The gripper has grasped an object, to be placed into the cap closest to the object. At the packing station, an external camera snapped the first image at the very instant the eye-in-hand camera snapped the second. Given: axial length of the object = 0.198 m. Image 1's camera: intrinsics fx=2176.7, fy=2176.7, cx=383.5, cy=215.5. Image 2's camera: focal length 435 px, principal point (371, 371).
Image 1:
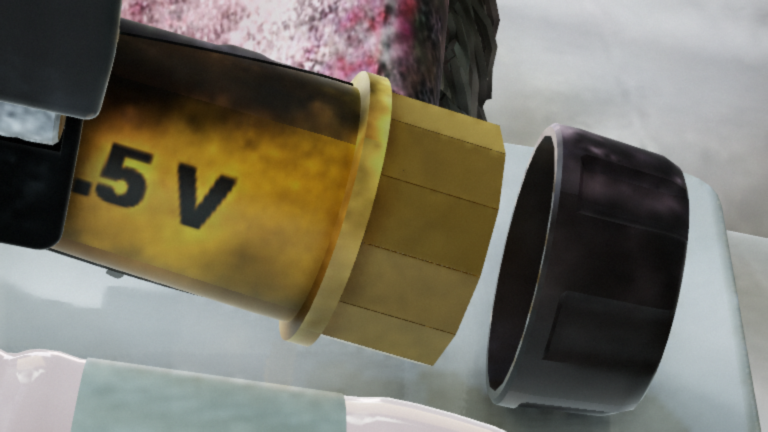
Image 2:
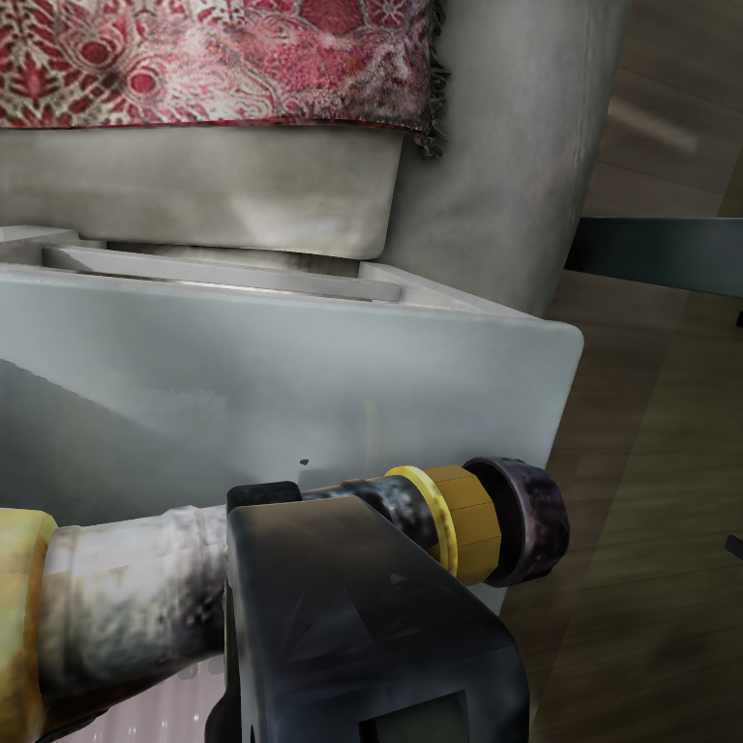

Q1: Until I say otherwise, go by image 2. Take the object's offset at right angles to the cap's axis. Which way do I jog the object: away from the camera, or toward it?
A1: away
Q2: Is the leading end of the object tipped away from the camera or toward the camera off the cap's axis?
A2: Away
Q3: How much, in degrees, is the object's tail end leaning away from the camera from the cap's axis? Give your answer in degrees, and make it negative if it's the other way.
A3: -3.8
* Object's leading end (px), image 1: (458, 245)
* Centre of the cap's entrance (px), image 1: (520, 262)
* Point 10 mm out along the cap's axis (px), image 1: (466, 251)
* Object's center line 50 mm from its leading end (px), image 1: (193, 167)
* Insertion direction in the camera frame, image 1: [0.97, 0.21, 0.08]
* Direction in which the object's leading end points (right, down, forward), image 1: [0.94, 0.28, 0.19]
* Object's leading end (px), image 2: (460, 521)
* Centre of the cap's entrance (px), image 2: (482, 519)
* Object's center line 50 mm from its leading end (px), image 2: (349, 547)
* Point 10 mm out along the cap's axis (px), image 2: (462, 521)
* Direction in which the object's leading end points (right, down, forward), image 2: [0.88, -0.02, 0.47]
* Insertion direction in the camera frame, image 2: [0.92, 0.06, 0.38]
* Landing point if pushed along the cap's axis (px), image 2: (483, 519)
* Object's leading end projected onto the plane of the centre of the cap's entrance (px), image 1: (521, 259)
